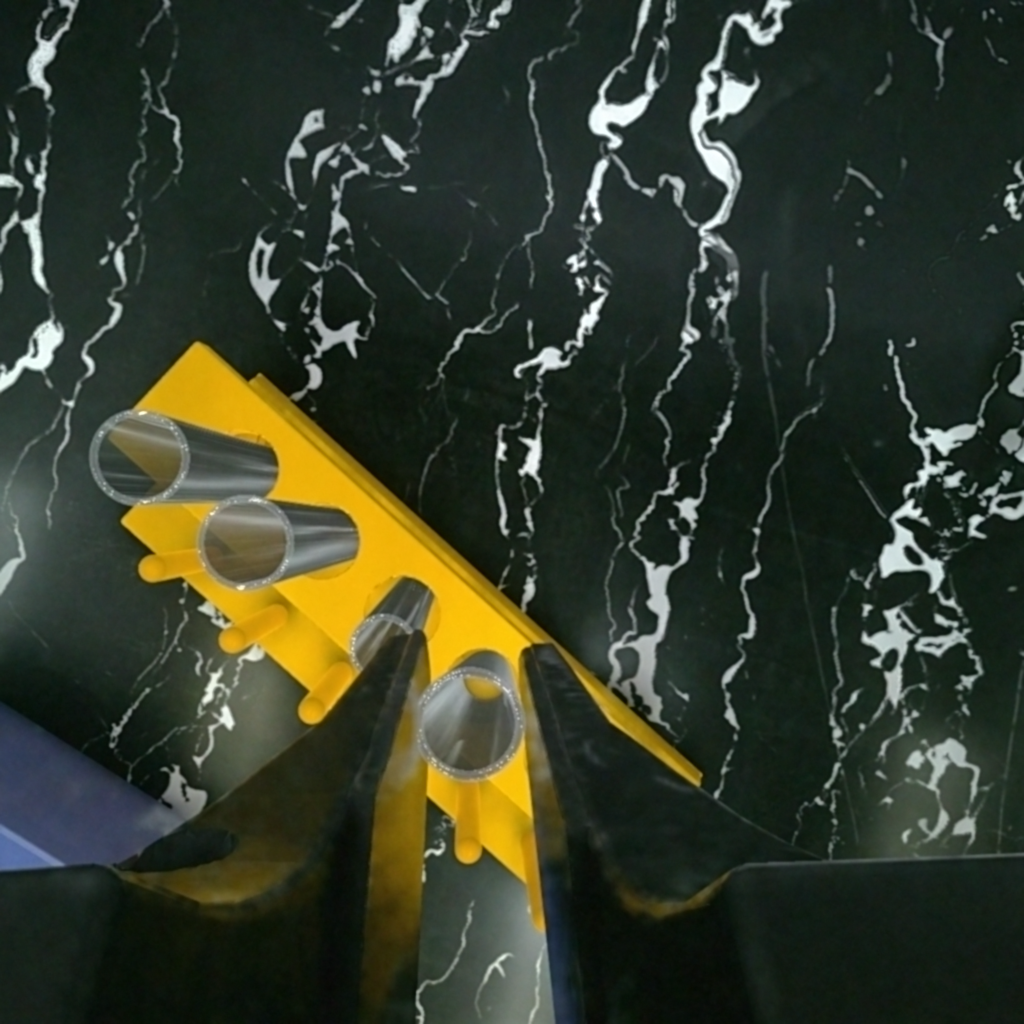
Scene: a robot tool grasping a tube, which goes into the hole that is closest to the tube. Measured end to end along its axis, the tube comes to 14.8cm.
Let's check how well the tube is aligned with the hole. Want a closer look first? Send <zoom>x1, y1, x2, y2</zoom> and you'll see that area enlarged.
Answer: <zoom>390, 590, 580, 780</zoom>
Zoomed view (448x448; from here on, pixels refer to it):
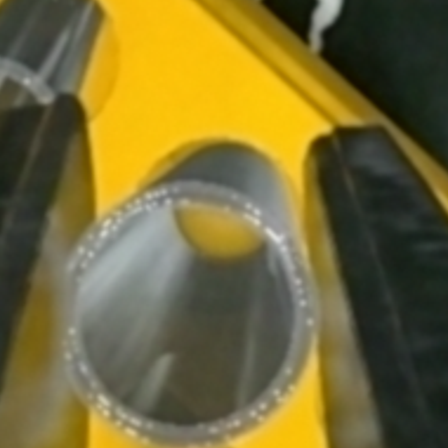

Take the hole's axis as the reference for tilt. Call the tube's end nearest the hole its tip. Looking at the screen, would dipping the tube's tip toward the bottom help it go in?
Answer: No

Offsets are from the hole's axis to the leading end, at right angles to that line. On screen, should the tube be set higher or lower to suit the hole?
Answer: lower

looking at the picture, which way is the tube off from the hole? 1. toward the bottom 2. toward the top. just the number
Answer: 2

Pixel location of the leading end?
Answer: (227, 201)

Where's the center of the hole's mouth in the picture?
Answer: (217, 225)

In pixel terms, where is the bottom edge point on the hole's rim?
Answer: (217, 312)

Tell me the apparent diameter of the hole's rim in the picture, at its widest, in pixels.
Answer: 176

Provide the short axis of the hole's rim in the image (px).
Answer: 172

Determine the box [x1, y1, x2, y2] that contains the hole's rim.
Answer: [129, 137, 304, 312]

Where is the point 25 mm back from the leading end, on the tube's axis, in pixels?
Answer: (224, 211)

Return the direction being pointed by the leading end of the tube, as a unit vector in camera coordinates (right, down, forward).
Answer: [-0.01, 0.13, 0.99]

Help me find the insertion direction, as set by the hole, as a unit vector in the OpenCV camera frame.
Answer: [-0.05, 0.00, 1.00]

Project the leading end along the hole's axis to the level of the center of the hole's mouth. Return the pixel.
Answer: (227, 198)
